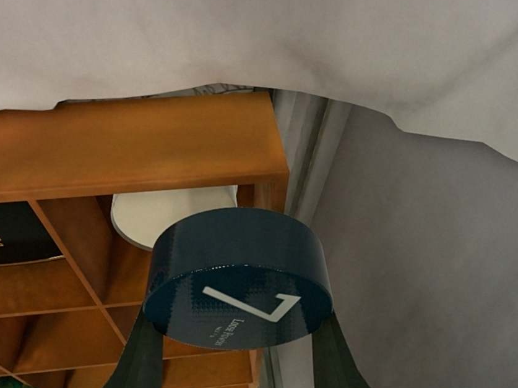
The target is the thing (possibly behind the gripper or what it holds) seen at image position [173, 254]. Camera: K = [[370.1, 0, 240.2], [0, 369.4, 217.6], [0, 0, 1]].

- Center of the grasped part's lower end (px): (237,262)
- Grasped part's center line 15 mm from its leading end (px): (238,301)
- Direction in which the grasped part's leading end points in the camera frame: [-0.02, -0.77, 0.64]
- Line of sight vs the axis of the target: 56 deg
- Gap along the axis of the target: 21 mm
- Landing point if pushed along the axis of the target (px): (232,215)
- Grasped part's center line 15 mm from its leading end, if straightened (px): (242,302)
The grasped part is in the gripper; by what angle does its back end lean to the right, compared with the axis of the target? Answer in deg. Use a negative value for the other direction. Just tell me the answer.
-5
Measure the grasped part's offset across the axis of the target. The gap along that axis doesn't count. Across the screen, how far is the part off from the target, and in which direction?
24 mm to the right
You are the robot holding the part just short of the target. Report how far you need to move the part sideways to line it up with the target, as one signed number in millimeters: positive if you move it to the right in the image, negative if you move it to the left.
-24 mm
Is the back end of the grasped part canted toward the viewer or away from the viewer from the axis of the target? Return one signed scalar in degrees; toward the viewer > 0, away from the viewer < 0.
+1
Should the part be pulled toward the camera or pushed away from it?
pushed
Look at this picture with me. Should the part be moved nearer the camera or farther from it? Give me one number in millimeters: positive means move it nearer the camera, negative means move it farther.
-25 mm
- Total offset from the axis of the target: 35 mm
